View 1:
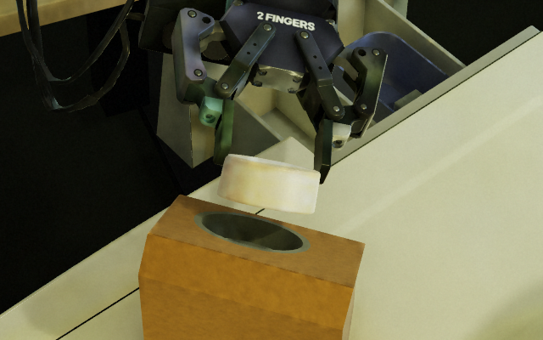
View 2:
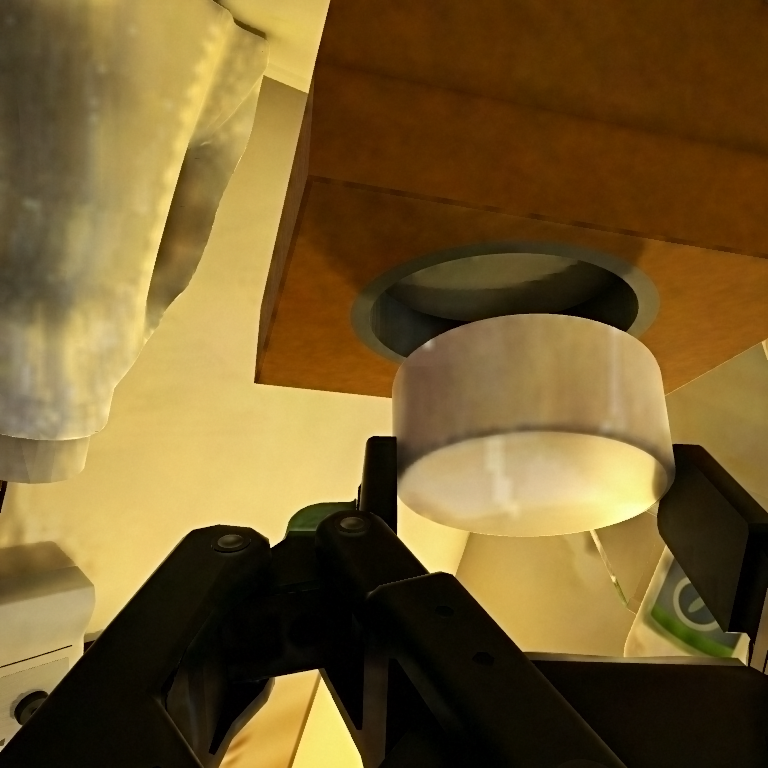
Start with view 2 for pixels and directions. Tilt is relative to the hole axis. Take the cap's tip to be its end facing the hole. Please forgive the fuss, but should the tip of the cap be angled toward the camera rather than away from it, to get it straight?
Yes

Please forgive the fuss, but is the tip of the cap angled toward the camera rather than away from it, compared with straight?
No

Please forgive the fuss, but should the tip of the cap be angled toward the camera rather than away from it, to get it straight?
Yes

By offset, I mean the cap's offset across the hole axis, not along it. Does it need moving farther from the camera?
Yes.

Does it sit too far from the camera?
No.

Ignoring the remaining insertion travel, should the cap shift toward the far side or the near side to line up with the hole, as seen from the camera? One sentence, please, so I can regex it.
It should shift toward the far side.

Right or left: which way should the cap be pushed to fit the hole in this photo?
It should be pushed to the left.
